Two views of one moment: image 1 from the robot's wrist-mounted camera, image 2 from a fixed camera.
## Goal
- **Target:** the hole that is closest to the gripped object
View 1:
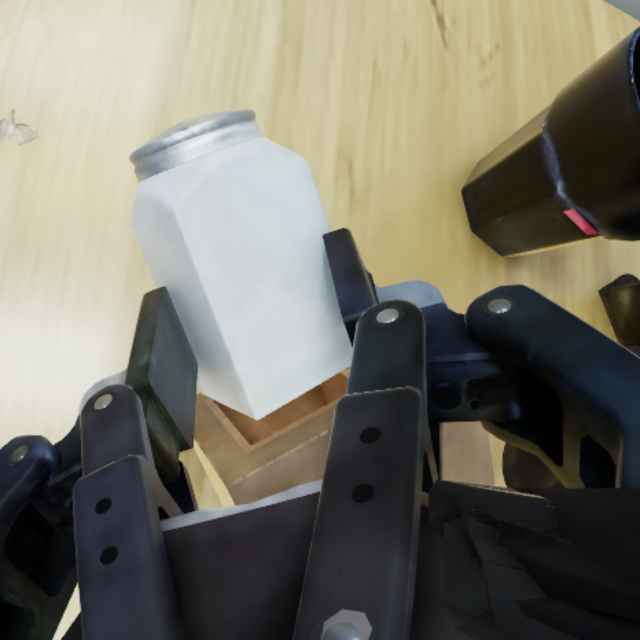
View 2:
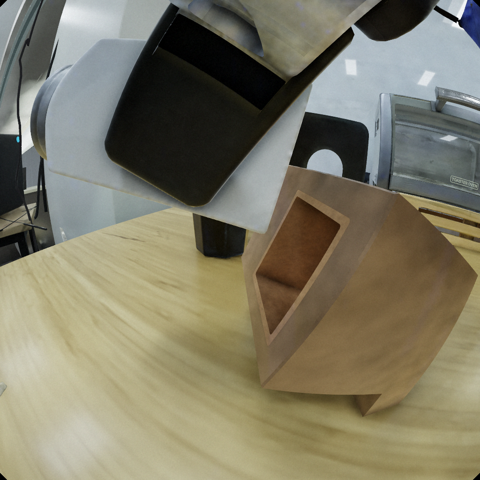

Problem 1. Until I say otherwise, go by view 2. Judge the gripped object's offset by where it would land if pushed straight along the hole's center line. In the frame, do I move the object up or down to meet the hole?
down
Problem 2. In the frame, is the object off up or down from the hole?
up
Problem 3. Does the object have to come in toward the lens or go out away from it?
out
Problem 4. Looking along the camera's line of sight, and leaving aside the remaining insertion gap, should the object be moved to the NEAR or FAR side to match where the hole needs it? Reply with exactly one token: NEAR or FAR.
FAR
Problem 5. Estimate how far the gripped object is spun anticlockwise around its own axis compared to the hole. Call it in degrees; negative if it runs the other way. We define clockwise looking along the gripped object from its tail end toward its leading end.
9.2
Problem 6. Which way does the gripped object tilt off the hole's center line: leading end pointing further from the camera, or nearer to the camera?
nearer
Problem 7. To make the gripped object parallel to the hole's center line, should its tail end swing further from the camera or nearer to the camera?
nearer
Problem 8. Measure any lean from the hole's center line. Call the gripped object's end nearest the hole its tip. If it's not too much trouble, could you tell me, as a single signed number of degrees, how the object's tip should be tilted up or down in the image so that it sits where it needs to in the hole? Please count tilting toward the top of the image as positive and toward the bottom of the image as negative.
-6.2°
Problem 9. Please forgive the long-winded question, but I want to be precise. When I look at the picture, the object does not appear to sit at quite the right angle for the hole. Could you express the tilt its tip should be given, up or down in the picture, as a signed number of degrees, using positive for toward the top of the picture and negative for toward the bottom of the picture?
-6.2°
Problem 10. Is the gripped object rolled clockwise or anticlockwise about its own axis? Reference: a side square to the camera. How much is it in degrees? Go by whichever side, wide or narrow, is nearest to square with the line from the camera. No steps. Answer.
anticlockwise, 11.1°
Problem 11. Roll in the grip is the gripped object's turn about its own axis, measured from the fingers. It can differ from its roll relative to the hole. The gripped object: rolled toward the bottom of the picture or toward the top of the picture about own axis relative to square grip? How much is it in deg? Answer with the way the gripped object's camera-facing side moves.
up, 34.0°
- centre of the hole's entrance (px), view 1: (281, 393)
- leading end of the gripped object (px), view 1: (282, 375)
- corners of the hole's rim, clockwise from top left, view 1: (212, 399), (307, 350), (360, 386), (250, 446)
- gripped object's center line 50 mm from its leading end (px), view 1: (213, 190)
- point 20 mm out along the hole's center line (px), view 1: (260, 337)
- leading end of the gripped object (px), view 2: (273, 163)
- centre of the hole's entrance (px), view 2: (286, 256)
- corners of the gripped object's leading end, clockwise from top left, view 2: (314, 82), (266, 235), (246, 216), (276, 124)
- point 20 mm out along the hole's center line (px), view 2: (229, 232)
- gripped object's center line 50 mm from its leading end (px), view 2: (103, 118)
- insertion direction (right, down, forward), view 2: [0.90, 0.37, 0.20]
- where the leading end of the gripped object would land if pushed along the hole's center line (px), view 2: (328, 193)
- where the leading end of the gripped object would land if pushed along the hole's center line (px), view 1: (302, 430)
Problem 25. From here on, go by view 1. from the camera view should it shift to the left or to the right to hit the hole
to the left
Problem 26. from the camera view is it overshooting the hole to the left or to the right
to the right
